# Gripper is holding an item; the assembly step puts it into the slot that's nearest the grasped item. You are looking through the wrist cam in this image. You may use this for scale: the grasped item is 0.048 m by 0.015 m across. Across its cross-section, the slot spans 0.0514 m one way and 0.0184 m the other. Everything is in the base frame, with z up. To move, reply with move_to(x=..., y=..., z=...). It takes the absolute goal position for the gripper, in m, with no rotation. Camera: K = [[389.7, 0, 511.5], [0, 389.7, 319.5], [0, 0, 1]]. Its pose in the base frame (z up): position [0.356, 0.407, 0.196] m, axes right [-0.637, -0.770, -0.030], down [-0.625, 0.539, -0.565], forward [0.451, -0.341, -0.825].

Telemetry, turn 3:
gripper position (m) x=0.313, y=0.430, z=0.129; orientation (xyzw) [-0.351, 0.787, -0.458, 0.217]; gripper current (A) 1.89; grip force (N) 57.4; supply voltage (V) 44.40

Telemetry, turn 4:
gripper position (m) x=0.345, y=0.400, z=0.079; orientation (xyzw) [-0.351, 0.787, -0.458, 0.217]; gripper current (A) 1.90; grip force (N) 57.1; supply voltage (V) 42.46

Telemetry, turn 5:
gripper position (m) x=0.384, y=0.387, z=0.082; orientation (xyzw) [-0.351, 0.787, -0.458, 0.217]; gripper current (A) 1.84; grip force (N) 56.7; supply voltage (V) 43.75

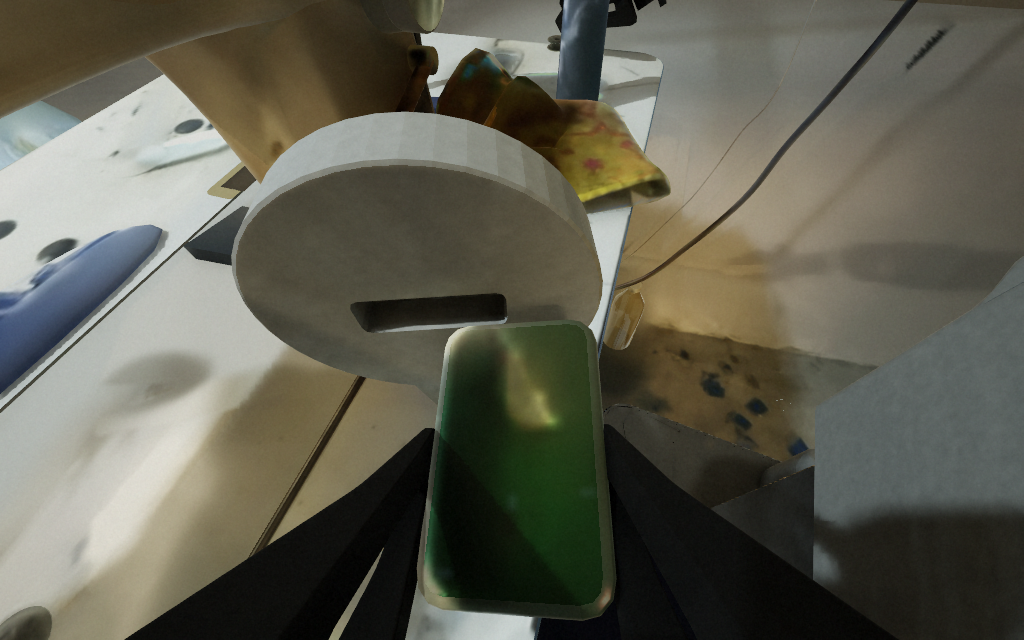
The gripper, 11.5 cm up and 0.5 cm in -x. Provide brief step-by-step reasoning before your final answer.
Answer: Now at x=0.384, y=0.387, z=0.082
Move by x=-0.005, y=0.000, z=0.115
x: 0.384 - 0.005 = 0.379
y: 0.387 + 0.000 = 0.387
z: 0.082 + 0.115 = 0.197
Final answer: move_to(x=0.379, y=0.387, z=0.197)
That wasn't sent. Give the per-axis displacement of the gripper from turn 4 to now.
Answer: x=0.039, y=-0.013, z=0.003
